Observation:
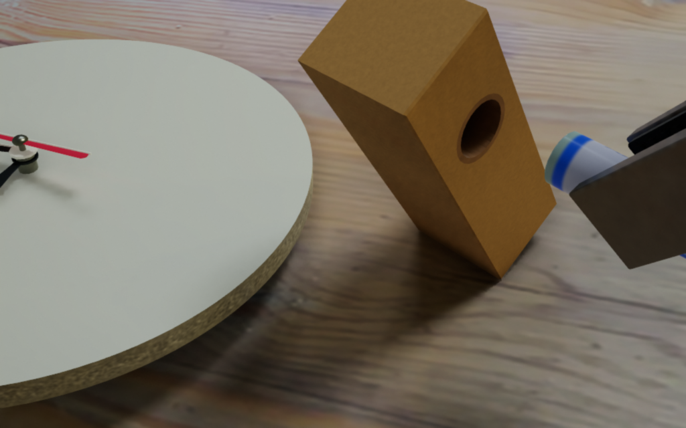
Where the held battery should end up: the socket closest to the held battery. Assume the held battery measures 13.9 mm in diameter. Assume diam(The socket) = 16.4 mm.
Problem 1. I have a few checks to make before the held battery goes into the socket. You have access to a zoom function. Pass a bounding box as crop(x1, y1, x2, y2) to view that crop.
crop(400, 30, 620, 250)
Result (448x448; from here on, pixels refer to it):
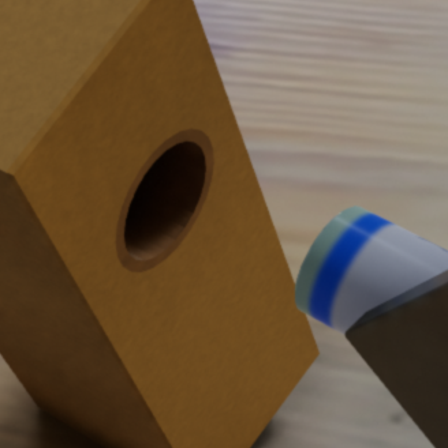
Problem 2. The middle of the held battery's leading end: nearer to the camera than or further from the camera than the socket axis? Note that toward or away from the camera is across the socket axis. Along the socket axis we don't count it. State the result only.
Nearer
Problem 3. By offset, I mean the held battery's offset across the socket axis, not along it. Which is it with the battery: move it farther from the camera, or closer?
Move it farther from the camera, 2 mm.
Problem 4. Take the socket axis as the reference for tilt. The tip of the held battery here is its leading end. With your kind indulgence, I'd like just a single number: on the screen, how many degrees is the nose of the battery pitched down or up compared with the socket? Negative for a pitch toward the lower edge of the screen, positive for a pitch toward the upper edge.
+2°
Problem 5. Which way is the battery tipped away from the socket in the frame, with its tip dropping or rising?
rising
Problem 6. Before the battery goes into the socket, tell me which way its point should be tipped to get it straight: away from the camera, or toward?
Away
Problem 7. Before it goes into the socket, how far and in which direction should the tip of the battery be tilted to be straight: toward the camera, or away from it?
3° away from the camera
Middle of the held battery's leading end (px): (326, 257)
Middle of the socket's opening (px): (165, 201)
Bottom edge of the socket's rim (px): (135, 259)
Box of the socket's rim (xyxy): [124, 141, 206, 260]
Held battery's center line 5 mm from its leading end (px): (363, 276)
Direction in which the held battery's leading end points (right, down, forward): [-0.71, -0.48, 0.51]
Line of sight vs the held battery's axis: 70°
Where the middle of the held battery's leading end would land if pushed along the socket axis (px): (166, 179)
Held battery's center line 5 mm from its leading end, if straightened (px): (363, 275)
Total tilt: 3°
